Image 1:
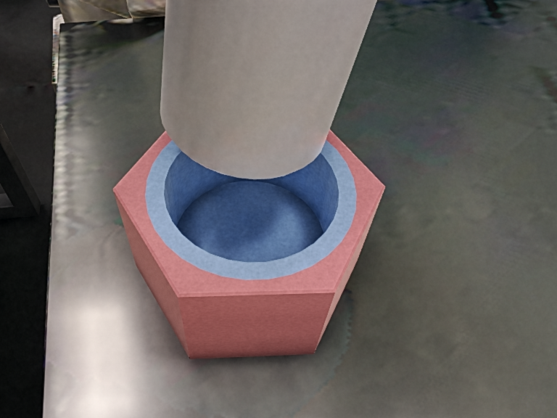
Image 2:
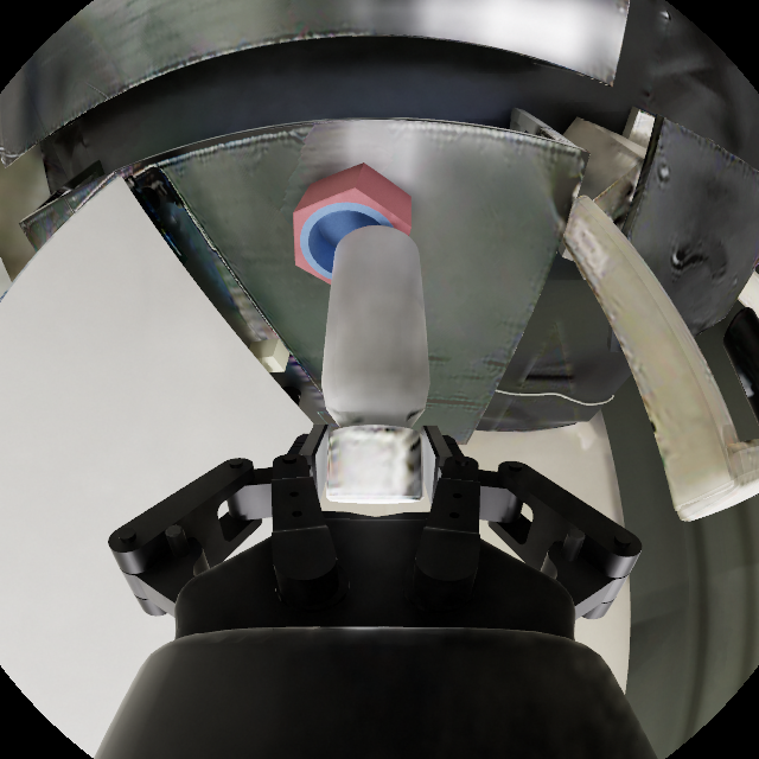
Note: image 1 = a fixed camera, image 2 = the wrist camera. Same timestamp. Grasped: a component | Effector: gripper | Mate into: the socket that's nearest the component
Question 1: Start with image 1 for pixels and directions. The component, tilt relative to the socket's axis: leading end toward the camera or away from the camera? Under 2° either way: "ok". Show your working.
Leading end at (243, 124)
30 mm back along its center line: (260, 43)
If it were straight, that would be at (245, 47)
The difference has a component of 6.5 px away from the camera
At about 2.18 px/mm, that's 6.5 / 2.18 = 3.0 mm
Its tail end leans asin(3.0 / 30) = 6° that way, so its leading end points toward the camera
So: toward

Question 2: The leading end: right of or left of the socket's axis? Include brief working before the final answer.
Leading end at (243, 124), socket at (252, 186)
Gap along the axis ≈ 8.5 mm
Pushed straight in, it lands at (243, 142)
Its miss has a component of 10.5 px left
Scale that way ≈ 3.03 px/mm
Offset = 10.5 / 3.03 = 3.5 mm
So: left

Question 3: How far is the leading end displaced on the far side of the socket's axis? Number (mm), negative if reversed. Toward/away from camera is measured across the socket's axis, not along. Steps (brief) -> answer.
Image 1: leading end at (243, 124), socket at (252, 186)
Image 2: leading end at (376, 254), socket at (348, 246)
Let g be the gap along the axis, d the offset away from image 1's camera, and s the offset to the right in image 1
s ≈ -3.5 mm
In image 1 it looks 20.2 mm out along the axis: 0.62 g + 0.78 d + 0.01 s = 20.2
In image 2 it looks 18.8 mm across the axis (right is positive): 1.0 d + 0.08 s = 18.8
Solving: g = 8.6 mm, d = 19.1 mm
So: 19.1

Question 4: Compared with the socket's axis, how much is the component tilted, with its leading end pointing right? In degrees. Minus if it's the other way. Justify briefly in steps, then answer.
Leading end at (243, 124)
30 mm back along its center line: (260, 43)
If it were straight, that would be at (245, 47)
The difference has a component of 15.1 px right
At about 3.53 px/mm, that's 15.1 / 3.53 = 4.3 mm
Its tail end leans asin(4.3 / 30) = 8° that way, so its leading end points left
So: -8

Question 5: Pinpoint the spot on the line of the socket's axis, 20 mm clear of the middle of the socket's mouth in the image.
(254, 143)

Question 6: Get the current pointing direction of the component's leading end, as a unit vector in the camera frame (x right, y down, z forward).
[-0.21, 0.66, 0.73]

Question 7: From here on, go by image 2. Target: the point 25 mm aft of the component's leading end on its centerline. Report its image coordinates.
(376, 283)

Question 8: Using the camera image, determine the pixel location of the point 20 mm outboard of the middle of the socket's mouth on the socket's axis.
(344, 263)

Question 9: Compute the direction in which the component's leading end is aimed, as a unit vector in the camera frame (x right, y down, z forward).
[0.00, -0.91, 0.41]

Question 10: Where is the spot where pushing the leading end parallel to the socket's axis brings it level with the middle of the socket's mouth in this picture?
(377, 247)
